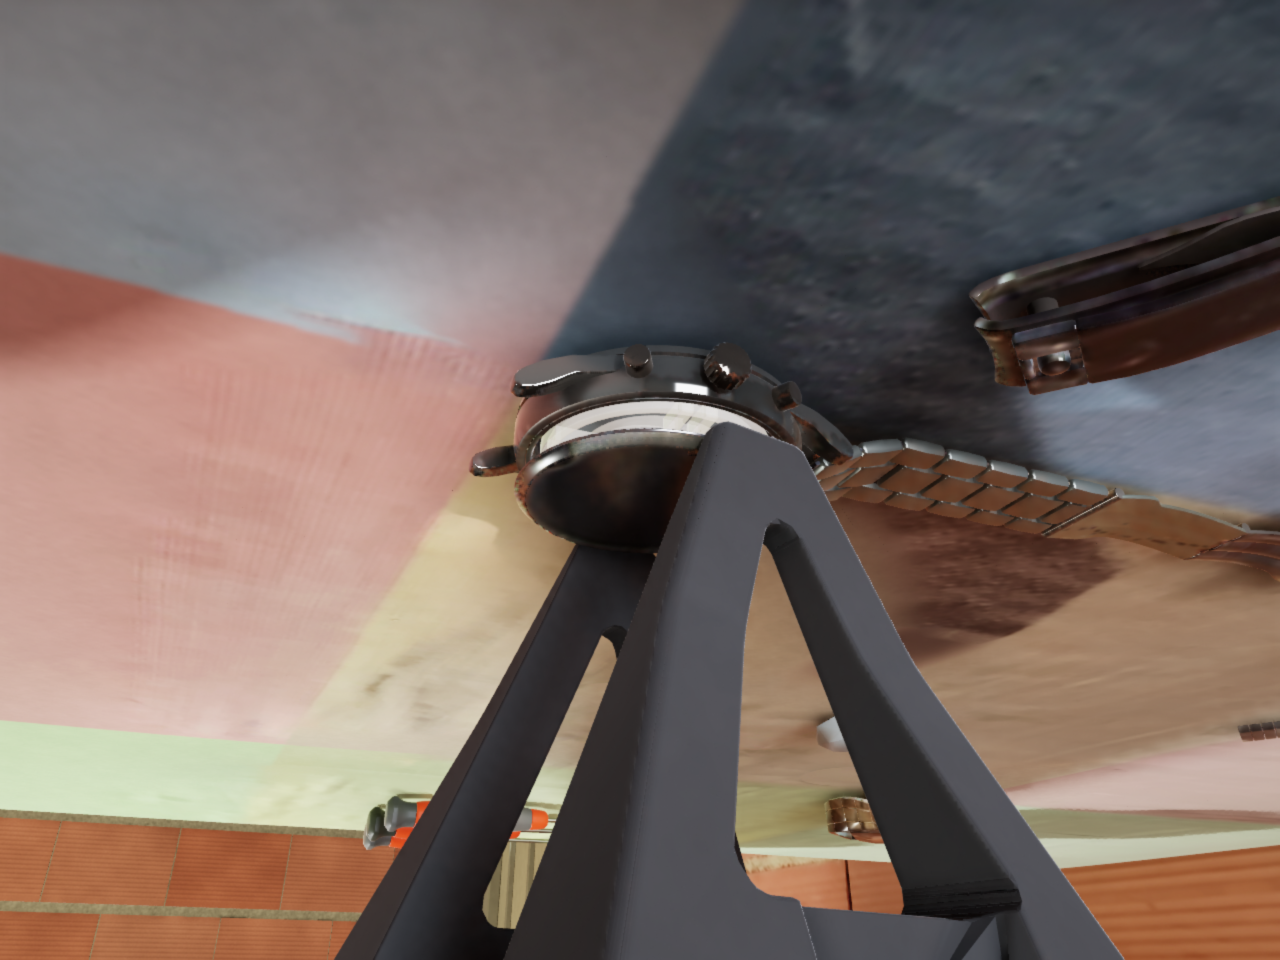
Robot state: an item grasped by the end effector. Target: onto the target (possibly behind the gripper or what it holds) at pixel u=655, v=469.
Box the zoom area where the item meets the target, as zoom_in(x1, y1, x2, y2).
zoom_in(330, 280, 850, 800)
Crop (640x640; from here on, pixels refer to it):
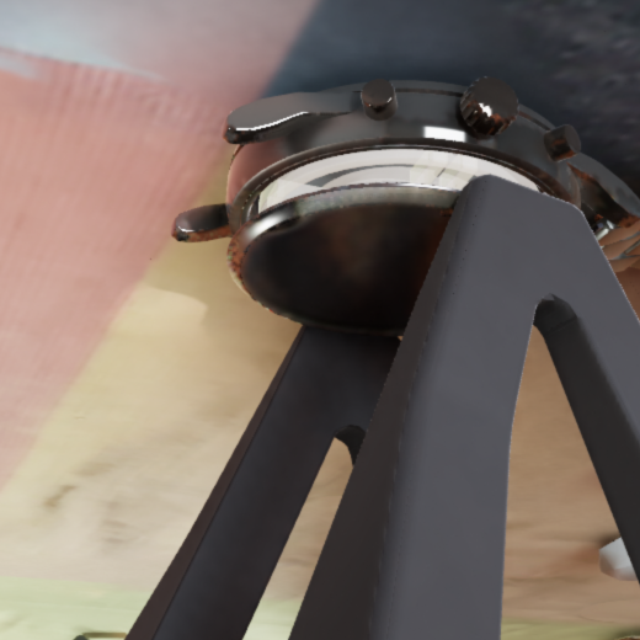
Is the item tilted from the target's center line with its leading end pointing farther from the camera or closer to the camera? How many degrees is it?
0°
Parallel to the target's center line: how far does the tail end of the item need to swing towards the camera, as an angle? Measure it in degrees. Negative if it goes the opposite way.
0
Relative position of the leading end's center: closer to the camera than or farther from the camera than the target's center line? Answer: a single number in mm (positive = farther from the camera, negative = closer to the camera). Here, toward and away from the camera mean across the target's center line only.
-3.7
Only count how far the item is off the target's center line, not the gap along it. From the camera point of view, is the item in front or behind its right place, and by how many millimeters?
In front, 3.7 mm
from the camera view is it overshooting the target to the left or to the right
to the left
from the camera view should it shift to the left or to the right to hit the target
to the right
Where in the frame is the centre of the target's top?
[400, 233]
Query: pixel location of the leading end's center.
[390, 259]
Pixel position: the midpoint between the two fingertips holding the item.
[429, 265]
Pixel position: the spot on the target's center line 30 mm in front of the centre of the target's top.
[398, 465]
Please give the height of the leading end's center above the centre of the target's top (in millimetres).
5.5 mm
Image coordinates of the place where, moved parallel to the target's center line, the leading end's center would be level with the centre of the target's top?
[390, 219]
